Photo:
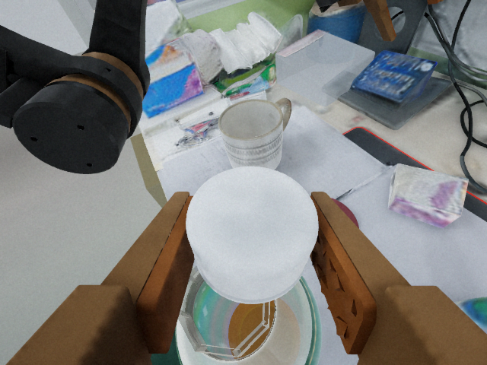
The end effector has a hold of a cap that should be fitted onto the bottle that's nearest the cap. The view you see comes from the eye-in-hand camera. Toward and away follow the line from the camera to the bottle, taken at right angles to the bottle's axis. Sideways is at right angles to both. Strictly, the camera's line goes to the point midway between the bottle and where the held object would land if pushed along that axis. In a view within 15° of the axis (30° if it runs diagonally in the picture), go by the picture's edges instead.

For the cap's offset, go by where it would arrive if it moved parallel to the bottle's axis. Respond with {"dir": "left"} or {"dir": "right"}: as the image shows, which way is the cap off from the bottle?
{"dir": "right"}

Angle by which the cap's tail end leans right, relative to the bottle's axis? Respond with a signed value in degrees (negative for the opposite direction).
+8

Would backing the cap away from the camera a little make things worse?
Yes

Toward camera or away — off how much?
7.1 mm away from the camera.

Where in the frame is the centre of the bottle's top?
(222, 297)

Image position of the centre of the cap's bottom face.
(250, 242)

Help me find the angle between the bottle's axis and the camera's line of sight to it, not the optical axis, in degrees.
16°

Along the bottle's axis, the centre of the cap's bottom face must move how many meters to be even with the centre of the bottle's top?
0.0041 m

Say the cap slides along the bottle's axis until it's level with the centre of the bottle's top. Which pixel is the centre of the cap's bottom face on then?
(252, 248)
